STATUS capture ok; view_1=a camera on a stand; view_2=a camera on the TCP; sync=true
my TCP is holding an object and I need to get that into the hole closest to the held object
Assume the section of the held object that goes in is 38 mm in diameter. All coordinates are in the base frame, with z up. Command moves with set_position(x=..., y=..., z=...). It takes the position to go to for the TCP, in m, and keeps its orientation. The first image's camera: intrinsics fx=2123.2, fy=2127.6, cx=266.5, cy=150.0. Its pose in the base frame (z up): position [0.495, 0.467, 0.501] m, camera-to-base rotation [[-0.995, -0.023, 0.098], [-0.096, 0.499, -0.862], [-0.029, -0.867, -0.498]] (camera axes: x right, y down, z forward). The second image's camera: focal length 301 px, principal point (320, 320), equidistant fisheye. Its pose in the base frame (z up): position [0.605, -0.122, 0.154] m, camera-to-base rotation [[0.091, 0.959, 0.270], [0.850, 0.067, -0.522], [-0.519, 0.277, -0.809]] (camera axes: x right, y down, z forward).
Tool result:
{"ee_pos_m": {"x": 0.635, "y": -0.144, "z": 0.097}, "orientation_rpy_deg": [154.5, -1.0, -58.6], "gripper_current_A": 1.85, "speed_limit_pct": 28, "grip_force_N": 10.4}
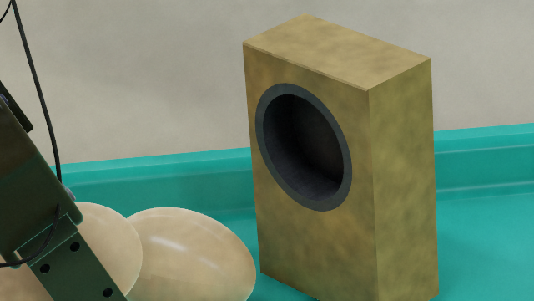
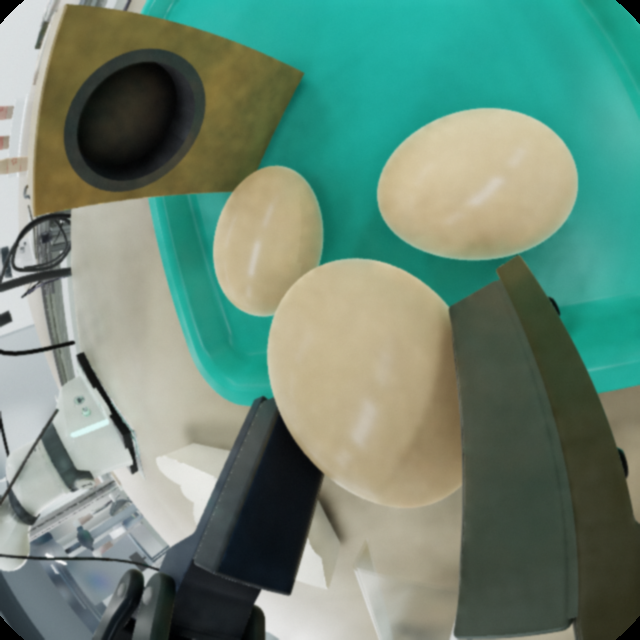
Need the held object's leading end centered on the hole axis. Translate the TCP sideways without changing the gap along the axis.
set_position(x=0.631, y=-0.141, z=0.104)
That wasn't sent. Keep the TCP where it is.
set_position(x=0.635, y=-0.144, z=0.097)
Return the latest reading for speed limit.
28%
